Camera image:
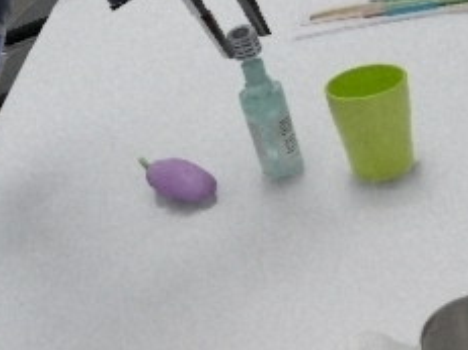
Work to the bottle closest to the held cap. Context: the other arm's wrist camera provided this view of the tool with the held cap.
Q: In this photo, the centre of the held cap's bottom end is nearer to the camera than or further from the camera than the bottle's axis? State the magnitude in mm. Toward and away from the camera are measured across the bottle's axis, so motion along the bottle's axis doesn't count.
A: Unclear from this view: probably between 17.0 mm nearer and 6.0 mm further. A closer look or another angle would help.

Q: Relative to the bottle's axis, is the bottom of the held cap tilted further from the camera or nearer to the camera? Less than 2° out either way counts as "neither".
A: Further

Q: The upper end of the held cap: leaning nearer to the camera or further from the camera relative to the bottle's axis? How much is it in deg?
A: Nearer, 19°

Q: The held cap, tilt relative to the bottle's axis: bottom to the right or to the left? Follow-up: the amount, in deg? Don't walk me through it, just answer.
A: Right, 3°
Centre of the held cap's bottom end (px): (247, 51)
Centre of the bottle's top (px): (251, 62)
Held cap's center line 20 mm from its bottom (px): (241, 35)
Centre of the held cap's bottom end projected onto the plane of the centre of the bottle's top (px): (250, 62)
